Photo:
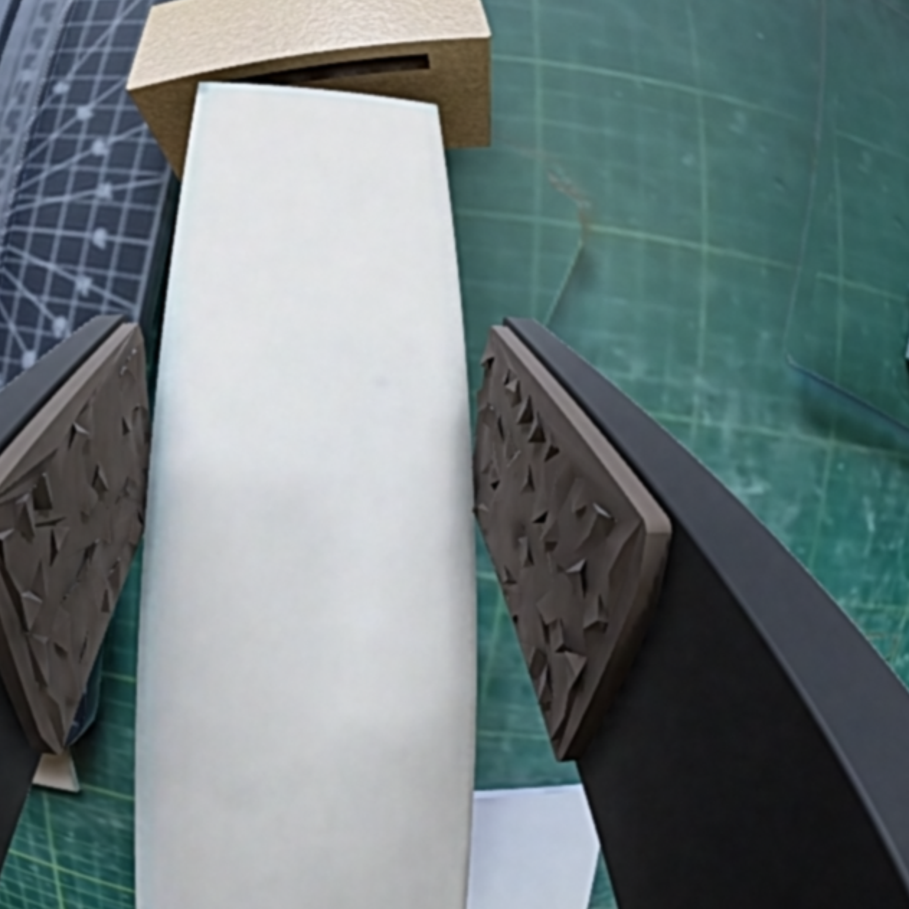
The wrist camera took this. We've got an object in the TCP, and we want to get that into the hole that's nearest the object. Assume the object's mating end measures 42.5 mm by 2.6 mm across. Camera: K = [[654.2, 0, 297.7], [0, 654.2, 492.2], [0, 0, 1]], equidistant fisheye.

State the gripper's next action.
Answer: Turn the object 17° anticlockwise, as seen from its back end. Move the object 4.0 mm further from the camera. Then guide it straight in.
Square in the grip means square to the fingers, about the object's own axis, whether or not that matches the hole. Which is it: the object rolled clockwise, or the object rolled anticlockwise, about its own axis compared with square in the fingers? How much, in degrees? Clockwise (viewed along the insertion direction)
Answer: clockwise, 6°
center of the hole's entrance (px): (316,72)
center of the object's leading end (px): (318,92)
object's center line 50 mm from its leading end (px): (316,325)
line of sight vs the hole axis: 38°
